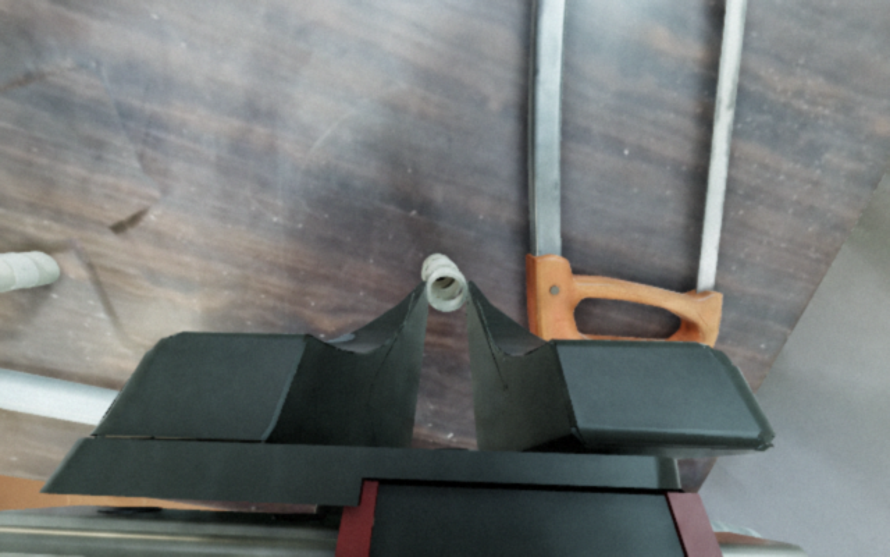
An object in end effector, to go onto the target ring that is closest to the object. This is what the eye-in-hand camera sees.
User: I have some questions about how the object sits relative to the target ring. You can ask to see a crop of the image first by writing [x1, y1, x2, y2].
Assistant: [390, 210, 530, 350]
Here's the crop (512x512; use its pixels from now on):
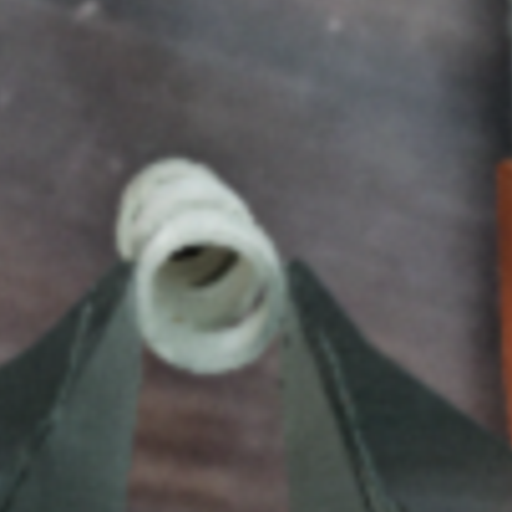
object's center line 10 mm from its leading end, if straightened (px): [214, 296]

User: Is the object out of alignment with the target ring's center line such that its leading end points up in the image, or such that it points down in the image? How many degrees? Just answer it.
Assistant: 4 degrees up
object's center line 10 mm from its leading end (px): [207, 301]
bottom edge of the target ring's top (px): [196, 334]
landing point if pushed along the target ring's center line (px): [207, 269]
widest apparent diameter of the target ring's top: 139 px
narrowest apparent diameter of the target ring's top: 134 px
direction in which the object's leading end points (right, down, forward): [0.04, -0.30, 0.95]

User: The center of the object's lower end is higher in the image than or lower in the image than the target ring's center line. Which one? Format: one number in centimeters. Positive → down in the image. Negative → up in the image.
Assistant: 0.0
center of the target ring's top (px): [196, 267]

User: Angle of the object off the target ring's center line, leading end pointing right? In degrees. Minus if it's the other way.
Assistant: 5

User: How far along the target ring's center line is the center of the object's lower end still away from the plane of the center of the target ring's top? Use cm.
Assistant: Unclear from nearly end-on: probably 0.2 to 1.9 cm. A side view would settle it.
